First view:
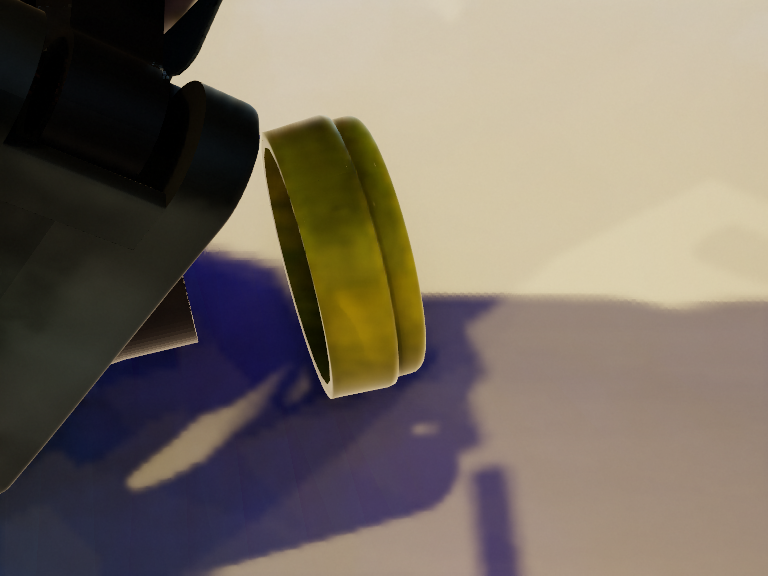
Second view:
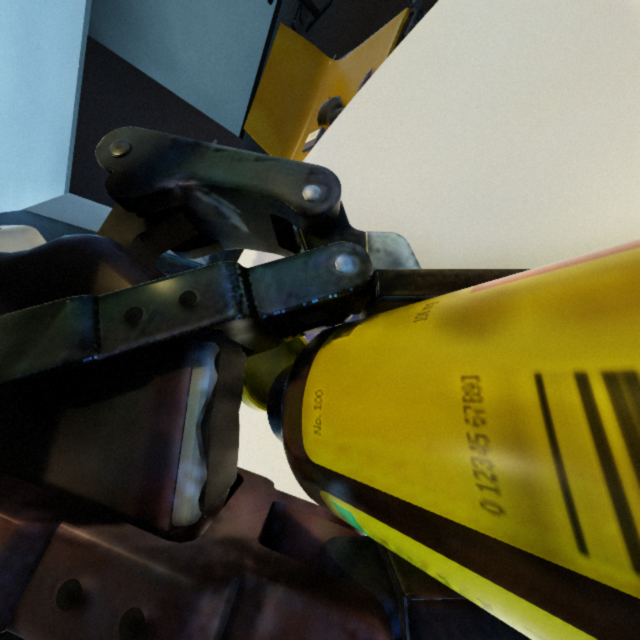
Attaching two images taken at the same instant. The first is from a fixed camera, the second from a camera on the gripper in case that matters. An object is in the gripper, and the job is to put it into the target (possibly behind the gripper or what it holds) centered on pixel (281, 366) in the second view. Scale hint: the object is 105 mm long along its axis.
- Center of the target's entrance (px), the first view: x=296, y=266
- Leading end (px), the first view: x=175, y=242
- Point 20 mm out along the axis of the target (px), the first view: x=158, y=302
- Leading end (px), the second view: x=303, y=402
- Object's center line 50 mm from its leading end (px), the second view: x=436, y=415
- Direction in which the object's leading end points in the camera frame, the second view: [-0.63, 0.22, 0.75]
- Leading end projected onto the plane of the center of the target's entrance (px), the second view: x=282, y=401
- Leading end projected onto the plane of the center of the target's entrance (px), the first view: x=275, y=217
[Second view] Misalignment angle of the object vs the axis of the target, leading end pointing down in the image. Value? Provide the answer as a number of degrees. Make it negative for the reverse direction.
-1
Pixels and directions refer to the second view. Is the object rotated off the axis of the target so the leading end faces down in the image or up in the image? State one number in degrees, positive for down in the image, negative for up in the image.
-1
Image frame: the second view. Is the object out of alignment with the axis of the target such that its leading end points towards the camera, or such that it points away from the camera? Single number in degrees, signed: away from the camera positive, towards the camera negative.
1
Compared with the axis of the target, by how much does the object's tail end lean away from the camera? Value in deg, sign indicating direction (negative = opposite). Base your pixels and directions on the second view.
-1
